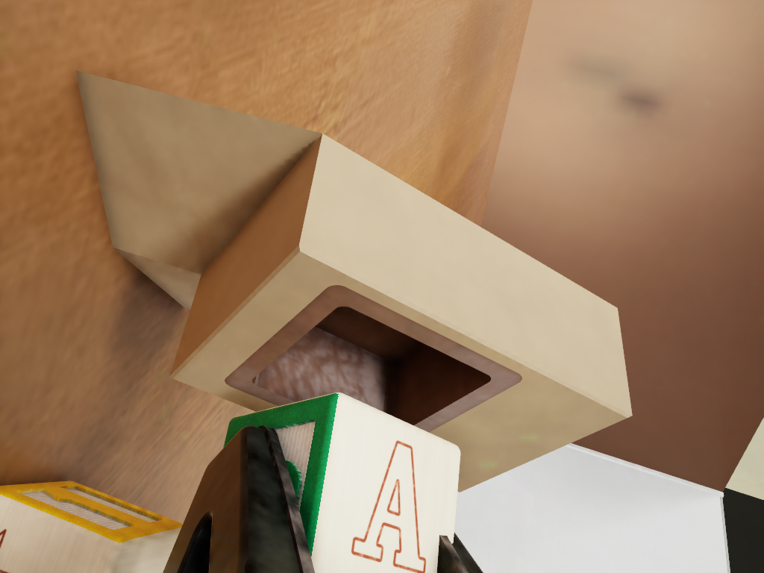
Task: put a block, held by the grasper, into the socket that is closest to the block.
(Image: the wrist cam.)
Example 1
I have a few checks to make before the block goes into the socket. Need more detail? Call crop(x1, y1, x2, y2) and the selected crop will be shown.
crop(190, 113, 650, 573)
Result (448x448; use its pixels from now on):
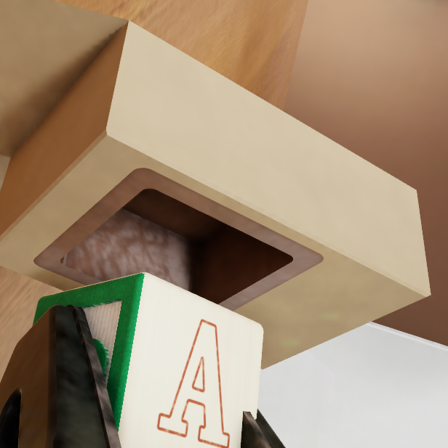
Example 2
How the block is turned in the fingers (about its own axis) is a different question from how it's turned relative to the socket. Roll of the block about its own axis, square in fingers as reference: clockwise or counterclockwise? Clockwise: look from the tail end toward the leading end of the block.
clockwise
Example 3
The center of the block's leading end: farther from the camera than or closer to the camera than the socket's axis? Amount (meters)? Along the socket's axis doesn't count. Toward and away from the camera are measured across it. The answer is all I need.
farther, 0.0057 m
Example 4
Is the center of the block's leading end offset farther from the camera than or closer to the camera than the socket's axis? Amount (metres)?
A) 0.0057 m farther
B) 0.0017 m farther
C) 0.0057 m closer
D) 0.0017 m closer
A
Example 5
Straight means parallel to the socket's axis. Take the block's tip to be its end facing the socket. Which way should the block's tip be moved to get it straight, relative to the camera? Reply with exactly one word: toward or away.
away
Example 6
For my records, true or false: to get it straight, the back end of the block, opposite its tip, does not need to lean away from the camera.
True
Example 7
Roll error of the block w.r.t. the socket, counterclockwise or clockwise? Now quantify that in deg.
clockwise, 10.8°
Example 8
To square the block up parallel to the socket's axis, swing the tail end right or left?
right
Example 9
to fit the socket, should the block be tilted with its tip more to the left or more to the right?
left
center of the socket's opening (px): (173, 260)
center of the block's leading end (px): (150, 309)
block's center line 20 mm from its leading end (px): (132, 422)
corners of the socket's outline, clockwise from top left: (56, 262), (147, 185), (297, 258), (193, 318)
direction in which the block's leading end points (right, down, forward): [0.13, -0.87, 0.47]
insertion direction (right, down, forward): [0.09, -0.78, 0.62]
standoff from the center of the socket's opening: 0.0073 m
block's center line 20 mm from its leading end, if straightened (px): (136, 417)
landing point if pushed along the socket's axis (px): (155, 274)
